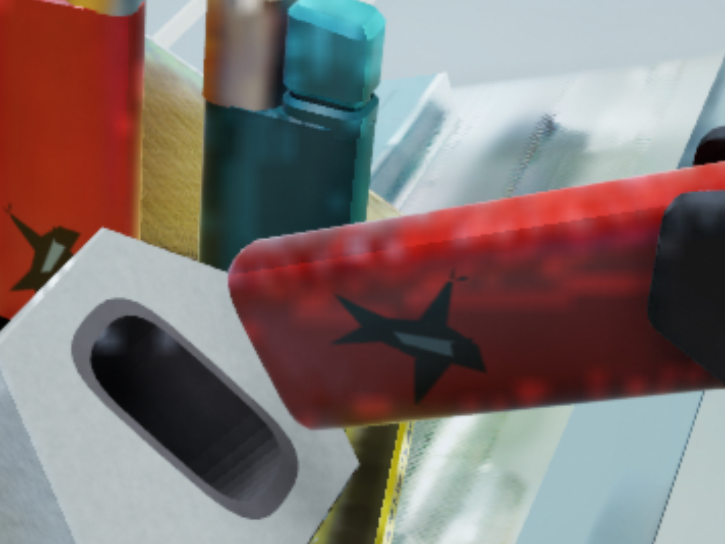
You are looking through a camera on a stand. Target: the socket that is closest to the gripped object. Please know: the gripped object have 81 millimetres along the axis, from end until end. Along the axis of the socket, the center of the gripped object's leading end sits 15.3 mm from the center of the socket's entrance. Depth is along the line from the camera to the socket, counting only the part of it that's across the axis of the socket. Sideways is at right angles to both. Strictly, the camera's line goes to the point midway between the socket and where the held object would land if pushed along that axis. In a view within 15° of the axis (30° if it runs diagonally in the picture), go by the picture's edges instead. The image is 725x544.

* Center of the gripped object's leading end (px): [274, 338]
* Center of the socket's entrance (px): [187, 408]
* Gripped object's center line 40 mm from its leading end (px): [594, 295]
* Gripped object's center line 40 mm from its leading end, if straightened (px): [492, 155]
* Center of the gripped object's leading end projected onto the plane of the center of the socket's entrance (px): [204, 397]
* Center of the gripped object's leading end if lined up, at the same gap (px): [257, 349]
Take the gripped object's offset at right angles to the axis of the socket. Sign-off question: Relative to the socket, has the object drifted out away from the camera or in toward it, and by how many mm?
Out away from the camera, 3 mm
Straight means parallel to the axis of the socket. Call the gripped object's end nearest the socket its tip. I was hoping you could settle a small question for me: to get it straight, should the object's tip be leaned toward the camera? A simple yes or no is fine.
No
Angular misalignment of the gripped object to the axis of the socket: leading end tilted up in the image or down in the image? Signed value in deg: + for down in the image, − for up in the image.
-26
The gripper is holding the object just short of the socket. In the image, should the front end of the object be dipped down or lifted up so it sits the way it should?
down
